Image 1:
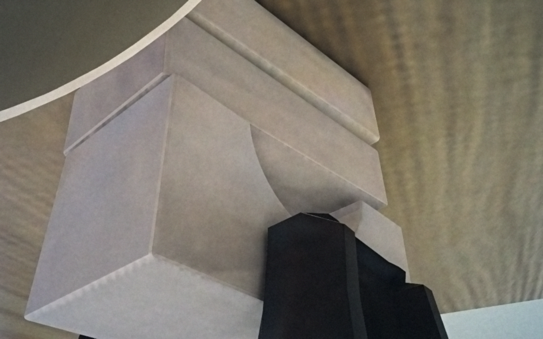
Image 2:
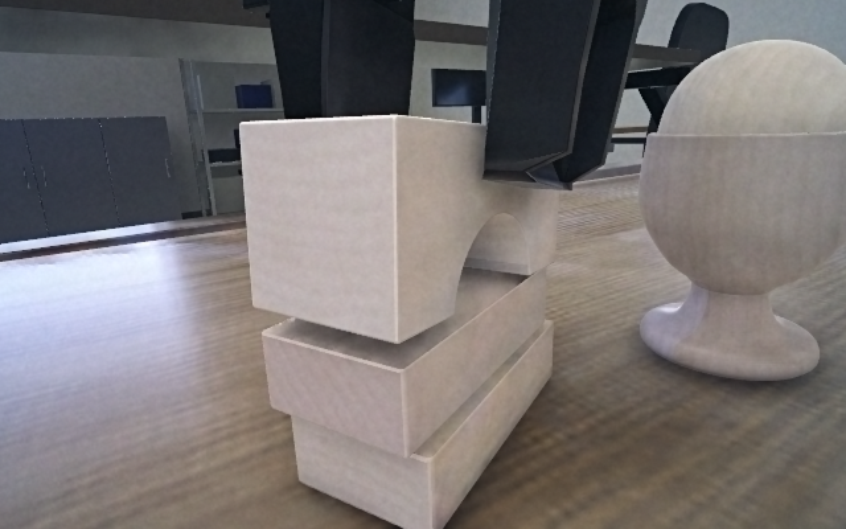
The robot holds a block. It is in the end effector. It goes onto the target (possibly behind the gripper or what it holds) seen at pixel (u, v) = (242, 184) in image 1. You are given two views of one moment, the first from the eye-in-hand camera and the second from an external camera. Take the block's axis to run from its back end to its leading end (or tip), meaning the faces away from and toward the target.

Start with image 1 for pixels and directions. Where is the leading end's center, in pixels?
[251, 194]
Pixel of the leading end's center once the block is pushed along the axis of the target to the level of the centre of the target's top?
[251, 183]
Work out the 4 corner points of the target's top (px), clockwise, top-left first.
[58, 156], [164, 70], [391, 206], [287, 249]
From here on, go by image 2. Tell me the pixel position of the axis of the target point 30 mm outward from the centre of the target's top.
[422, 136]
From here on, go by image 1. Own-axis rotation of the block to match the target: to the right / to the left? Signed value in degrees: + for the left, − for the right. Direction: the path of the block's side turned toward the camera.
1
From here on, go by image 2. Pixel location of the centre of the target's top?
[427, 291]
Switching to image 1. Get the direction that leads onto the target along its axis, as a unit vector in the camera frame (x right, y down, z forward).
[-0.05, -0.84, 0.54]
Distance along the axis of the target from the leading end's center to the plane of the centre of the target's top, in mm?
2.5 mm
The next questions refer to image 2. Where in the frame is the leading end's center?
[430, 281]
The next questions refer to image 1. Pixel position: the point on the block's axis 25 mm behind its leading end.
[249, 322]
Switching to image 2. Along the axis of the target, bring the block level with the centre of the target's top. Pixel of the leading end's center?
[430, 293]
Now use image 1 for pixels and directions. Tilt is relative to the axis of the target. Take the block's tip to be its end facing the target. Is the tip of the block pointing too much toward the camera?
No
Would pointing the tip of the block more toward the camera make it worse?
No
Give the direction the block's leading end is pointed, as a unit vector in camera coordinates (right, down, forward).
[-0.01, -0.81, 0.58]
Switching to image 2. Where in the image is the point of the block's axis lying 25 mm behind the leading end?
[431, 150]
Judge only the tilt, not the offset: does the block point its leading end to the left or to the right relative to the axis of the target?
left
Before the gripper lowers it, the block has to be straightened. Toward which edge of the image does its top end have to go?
Left
